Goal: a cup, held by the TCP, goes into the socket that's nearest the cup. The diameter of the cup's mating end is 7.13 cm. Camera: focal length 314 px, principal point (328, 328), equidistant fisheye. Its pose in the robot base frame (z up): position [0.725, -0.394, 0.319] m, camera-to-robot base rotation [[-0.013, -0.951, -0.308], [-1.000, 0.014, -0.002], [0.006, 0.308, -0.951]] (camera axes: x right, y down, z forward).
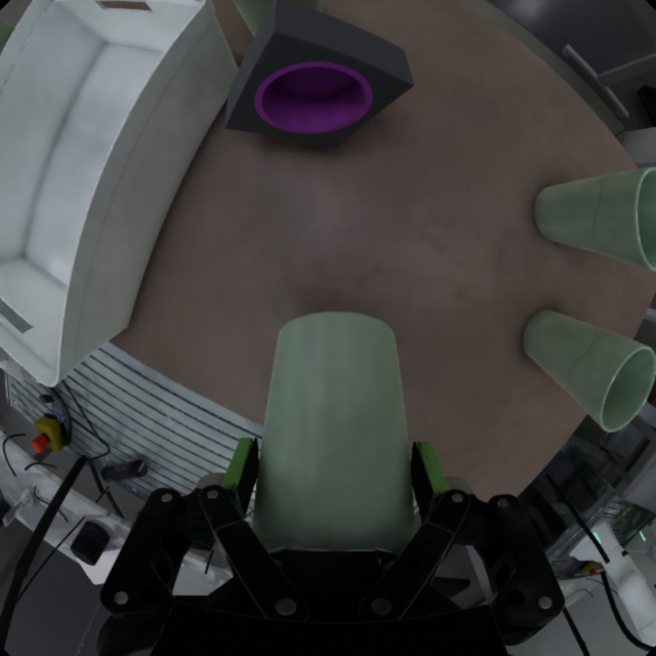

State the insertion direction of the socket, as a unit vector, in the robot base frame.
[0.95, 0.05, -0.30]
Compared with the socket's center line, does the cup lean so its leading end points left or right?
right
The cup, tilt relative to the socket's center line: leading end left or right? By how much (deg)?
right, 4°
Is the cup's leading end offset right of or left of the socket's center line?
right
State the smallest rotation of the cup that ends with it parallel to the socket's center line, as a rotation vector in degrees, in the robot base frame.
[3, -26, 4]
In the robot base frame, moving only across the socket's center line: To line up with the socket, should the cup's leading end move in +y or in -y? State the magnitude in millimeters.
+y, 4.7 mm
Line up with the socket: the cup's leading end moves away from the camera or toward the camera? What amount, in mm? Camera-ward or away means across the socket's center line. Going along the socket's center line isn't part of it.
toward, 0.5 mm
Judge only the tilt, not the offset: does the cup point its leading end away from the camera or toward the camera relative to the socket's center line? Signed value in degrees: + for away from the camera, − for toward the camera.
+26
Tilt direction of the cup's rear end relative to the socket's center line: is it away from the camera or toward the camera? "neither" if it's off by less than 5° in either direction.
toward
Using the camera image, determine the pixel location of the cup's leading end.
(336, 337)
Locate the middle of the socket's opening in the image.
(313, 102)
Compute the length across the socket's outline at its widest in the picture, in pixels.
104 px
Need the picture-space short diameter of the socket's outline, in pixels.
63 px
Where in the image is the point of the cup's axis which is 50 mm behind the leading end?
(335, 424)
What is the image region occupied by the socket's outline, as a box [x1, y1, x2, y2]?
[261, 66, 365, 130]
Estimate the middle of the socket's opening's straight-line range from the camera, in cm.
23.8 cm
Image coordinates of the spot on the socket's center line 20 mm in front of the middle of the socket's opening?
(315, 123)
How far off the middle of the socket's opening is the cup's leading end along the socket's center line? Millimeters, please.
162.6 mm
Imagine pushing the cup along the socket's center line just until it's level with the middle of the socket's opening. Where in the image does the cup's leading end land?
(320, 102)
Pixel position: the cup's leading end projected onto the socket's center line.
(328, 337)
